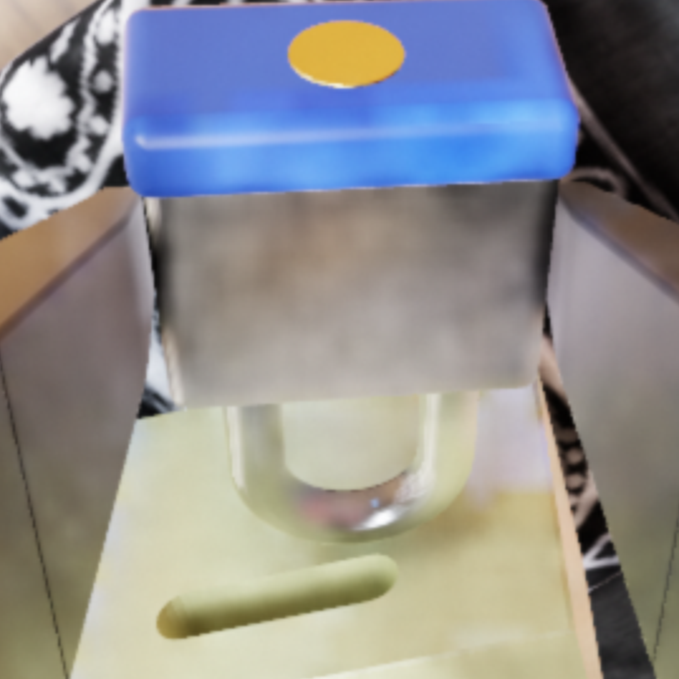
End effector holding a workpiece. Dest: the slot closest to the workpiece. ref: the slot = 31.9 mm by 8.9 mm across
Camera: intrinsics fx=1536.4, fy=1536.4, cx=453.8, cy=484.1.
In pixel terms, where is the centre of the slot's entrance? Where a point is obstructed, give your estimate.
x=276, y=596
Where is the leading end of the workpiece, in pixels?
x=353, y=535
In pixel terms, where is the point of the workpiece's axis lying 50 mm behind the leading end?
x=348, y=226
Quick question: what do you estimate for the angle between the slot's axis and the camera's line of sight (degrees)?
52 degrees
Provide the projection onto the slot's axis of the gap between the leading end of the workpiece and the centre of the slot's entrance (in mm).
2.2 mm
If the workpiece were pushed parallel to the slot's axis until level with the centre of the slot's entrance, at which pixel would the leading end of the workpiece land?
x=357, y=548
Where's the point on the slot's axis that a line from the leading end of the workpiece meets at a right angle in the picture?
x=271, y=583
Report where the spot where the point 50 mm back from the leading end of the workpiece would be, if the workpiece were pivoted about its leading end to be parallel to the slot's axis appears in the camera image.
x=232, y=190
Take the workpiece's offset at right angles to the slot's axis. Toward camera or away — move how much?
3.4 mm toward the camera.
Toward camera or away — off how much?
3.4 mm away from the camera.
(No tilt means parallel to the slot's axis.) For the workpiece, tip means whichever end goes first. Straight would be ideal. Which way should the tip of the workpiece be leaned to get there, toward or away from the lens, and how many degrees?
Toward the lens, 15°
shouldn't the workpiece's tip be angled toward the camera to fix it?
yes
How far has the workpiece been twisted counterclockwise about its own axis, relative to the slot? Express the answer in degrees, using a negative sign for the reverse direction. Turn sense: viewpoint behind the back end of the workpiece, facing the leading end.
4
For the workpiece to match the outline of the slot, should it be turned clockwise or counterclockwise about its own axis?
clockwise
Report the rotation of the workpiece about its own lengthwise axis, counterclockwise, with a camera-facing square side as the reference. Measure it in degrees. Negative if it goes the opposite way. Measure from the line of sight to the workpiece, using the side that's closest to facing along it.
4
